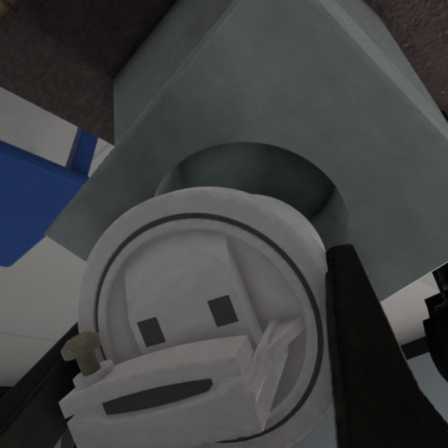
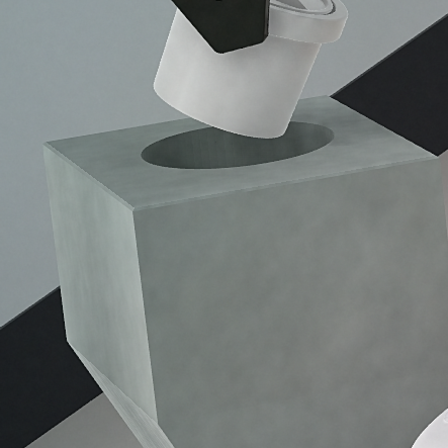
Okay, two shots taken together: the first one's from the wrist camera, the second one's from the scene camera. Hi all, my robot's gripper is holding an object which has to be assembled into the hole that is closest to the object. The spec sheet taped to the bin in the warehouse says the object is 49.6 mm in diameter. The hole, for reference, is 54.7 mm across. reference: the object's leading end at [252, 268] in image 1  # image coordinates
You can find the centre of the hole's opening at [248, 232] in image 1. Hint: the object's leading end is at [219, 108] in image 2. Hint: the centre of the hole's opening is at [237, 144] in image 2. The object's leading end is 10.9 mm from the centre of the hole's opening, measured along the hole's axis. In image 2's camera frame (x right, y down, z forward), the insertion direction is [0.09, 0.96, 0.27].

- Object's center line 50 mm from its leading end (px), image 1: [174, 365]
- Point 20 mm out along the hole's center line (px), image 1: [240, 282]
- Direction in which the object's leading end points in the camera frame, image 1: [0.24, -0.13, 0.96]
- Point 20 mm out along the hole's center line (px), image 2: [230, 75]
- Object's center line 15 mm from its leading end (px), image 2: [236, 60]
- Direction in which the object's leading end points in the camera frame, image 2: [-0.35, 0.89, 0.30]
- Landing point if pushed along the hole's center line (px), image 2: [223, 146]
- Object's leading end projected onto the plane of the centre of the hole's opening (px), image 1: [255, 243]
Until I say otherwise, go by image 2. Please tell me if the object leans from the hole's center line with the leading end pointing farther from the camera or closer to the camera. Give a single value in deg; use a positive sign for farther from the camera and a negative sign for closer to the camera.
+5
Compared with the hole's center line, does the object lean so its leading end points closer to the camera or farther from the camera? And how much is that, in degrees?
Farther, 5°
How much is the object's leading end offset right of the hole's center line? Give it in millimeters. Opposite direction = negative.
-4
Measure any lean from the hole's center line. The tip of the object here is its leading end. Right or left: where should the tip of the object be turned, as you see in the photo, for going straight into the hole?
right
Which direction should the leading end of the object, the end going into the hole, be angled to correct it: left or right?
right
